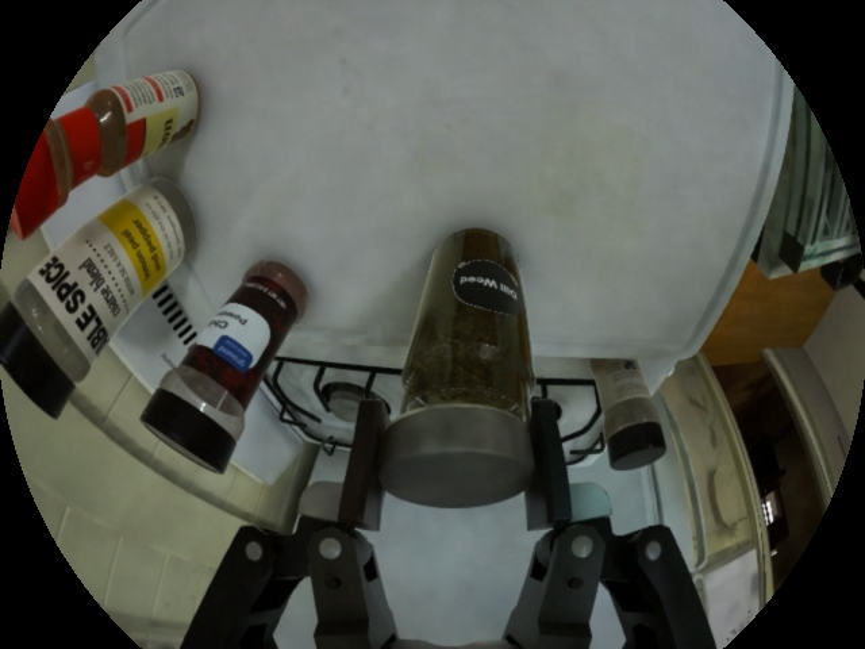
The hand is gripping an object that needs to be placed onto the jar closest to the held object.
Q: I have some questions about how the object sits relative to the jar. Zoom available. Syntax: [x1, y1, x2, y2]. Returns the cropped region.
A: [350, 320, 590, 560]
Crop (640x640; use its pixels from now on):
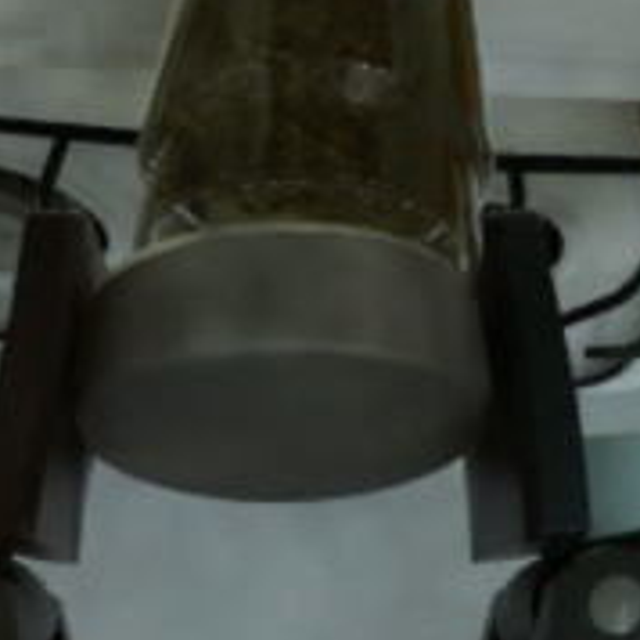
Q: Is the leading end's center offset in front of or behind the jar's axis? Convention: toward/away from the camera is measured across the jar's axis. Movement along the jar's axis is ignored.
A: Behind
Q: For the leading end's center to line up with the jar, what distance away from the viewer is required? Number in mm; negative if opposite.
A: -5.4
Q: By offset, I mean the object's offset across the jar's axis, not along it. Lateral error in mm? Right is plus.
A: -2.0 mm
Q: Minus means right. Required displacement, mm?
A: -2.0 mm
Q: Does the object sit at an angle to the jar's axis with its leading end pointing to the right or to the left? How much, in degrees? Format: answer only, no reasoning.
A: 6° left
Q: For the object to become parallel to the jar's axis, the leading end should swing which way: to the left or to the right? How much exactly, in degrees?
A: 6° right
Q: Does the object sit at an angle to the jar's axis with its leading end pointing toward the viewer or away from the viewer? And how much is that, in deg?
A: 5° away
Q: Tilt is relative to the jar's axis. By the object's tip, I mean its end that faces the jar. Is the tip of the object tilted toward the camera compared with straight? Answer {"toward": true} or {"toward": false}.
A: {"toward": false}
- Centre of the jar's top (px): (305, 273)
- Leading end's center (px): (281, 336)
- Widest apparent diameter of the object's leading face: 397 px
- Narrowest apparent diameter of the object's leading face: 195 px
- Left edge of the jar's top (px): (132, 255)
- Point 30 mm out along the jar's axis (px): (277, 540)
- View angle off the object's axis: 61°
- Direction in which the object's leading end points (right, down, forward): [0.04, -0.62, 0.79]
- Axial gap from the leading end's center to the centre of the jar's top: 5.6 mm
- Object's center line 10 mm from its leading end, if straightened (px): (271, 418)
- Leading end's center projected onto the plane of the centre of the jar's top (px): (286, 293)
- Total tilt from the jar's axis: 8°
